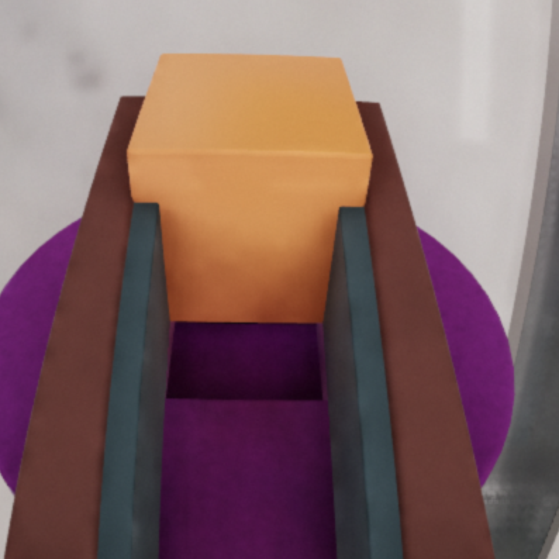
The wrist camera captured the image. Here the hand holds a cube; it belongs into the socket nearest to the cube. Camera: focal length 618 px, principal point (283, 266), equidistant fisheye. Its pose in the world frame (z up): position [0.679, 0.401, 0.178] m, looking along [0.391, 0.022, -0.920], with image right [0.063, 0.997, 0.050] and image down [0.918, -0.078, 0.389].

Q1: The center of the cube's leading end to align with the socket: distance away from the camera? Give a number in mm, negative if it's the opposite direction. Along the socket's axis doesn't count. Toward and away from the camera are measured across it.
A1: 0
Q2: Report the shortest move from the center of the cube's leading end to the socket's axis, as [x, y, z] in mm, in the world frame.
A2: [0.0, -0.1, 0.1]
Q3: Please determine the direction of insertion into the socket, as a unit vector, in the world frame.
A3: [0.94, -0.09, -0.32]
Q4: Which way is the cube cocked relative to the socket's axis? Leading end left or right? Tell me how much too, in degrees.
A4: 0°
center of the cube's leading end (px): (246, 255)
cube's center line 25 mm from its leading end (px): (250, 109)
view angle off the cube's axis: 50°
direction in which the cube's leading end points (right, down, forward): [-0.05, 0.76, 0.65]
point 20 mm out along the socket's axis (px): (246, 234)
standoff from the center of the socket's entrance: 16 mm
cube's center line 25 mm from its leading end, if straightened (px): (249, 109)
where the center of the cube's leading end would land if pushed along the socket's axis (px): (245, 325)
